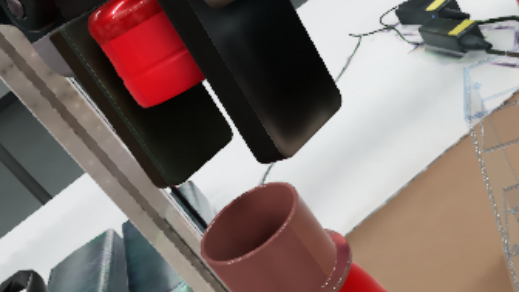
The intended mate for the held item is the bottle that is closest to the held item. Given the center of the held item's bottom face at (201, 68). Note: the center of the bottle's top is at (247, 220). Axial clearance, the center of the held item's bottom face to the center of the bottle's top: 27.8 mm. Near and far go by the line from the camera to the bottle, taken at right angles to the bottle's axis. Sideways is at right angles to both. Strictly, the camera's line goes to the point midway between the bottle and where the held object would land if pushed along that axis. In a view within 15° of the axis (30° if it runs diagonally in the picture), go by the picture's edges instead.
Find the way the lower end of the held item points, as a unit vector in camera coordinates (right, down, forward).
[0.49, 0.79, 0.38]

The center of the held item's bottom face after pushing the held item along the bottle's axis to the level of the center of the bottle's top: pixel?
(274, 171)

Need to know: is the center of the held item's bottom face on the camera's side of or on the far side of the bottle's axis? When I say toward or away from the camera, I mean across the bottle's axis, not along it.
Far side

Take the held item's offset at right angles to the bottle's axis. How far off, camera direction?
10.6 mm too far from the camera.

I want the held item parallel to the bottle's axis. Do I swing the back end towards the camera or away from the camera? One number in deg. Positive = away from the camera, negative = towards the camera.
-9
